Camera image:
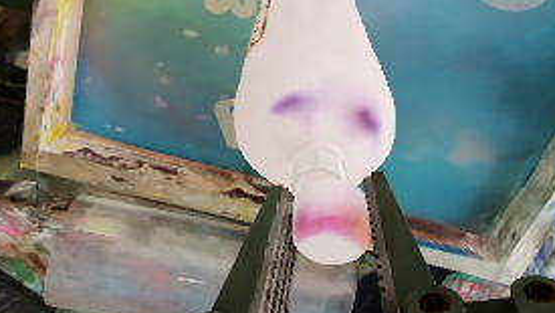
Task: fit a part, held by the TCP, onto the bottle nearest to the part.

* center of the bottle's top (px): [318, 189]
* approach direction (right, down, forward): [-0.02, -0.41, 0.91]
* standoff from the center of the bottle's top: 14.5 mm
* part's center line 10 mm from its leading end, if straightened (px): [332, 226]
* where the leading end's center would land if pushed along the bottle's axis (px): [328, 179]
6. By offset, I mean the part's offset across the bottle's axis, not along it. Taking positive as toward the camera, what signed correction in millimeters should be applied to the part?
-4.8 mm
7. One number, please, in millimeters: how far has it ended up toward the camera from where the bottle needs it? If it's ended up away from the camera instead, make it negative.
+4.8 mm
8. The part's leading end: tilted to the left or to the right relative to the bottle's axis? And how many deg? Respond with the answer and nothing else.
0°
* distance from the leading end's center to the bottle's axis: 6.5 mm
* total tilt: 2°
